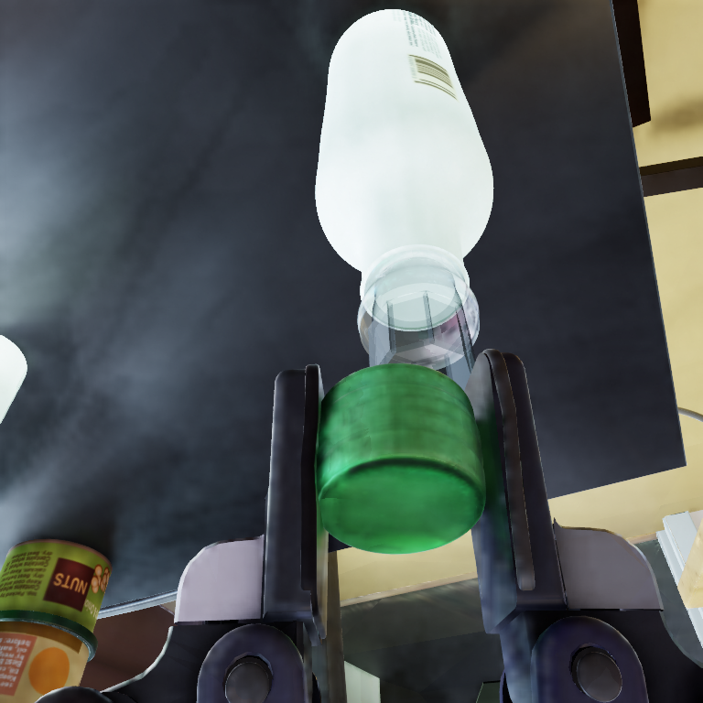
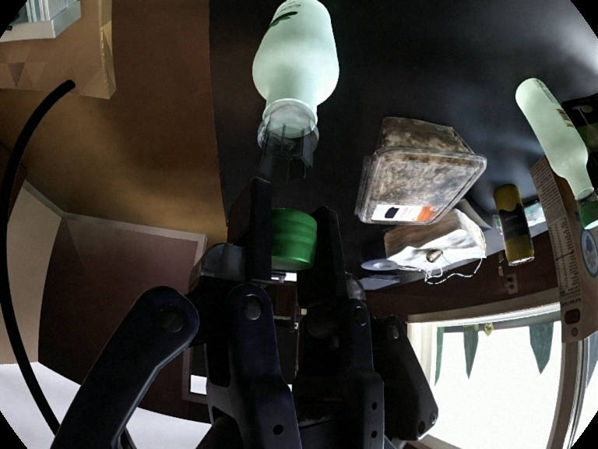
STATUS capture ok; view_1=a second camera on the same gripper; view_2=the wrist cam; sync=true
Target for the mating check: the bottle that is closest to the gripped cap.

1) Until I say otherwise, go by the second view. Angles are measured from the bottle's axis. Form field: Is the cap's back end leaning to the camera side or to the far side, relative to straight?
The back end leans 2° to the far side.
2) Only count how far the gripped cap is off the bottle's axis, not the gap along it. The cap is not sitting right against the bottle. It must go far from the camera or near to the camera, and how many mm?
Near to the camera, by 11.2 mm.
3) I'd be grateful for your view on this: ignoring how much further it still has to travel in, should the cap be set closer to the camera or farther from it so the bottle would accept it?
closer
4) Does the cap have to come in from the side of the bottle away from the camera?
Yes
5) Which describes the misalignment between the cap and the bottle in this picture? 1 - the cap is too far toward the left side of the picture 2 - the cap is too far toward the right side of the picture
2
